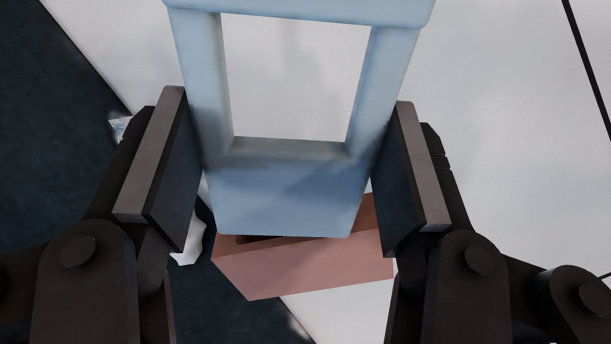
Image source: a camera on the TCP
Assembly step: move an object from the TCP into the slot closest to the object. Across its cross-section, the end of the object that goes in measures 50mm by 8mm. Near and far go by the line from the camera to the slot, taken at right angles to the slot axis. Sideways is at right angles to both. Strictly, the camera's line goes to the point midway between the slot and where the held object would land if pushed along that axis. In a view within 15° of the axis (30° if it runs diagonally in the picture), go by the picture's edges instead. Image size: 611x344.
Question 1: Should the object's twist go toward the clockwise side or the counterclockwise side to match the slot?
counterclockwise
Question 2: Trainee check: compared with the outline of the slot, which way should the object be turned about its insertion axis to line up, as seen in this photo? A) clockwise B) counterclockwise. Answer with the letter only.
B
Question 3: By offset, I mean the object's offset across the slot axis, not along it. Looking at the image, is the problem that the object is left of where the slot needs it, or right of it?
It's left of it.
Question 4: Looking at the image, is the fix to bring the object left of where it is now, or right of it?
The fix is to bring it right.
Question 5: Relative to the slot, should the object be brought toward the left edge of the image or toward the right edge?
It should be brought toward the right edge.
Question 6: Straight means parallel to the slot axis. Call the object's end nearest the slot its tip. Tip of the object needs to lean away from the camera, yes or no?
No
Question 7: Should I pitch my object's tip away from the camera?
No.
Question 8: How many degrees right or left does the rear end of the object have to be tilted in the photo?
17° left.
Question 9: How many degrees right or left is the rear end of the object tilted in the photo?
17° right.
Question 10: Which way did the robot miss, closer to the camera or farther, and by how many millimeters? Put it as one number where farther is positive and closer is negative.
-8.4 mm
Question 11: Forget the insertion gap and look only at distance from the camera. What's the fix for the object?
Move it away from the camera.
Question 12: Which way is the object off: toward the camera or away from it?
Toward the camera, 8.4 mm.
